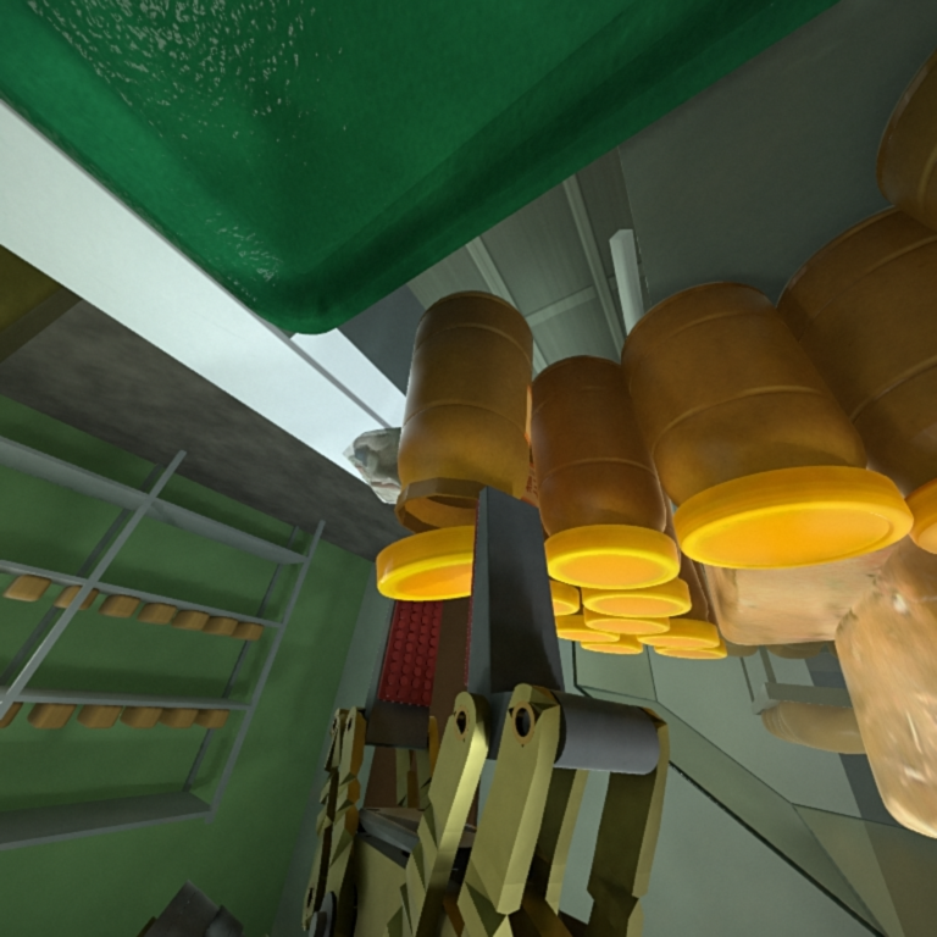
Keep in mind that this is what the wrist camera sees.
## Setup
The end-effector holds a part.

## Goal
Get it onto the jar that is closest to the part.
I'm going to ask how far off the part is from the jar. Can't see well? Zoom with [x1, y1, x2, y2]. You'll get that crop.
[310, 420, 550, 660]
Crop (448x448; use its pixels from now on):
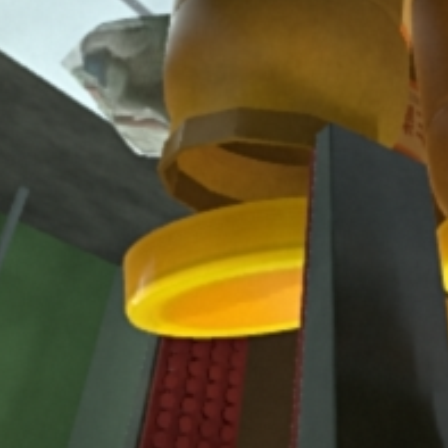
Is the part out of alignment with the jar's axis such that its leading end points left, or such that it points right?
Left
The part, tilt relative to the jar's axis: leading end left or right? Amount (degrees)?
15° left
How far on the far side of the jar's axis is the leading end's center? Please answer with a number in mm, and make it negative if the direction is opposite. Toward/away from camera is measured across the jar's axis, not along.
1.3
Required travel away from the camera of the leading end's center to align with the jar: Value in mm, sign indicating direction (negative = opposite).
-1.3
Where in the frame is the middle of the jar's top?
[273, 195]
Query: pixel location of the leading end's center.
[266, 252]
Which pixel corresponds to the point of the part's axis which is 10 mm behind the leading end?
[271, 299]
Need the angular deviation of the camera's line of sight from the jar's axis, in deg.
67
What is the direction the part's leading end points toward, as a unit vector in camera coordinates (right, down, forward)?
[-0.14, -0.84, 0.52]
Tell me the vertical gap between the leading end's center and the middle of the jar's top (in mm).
12.7
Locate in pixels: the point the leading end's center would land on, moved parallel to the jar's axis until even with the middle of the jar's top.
[274, 197]
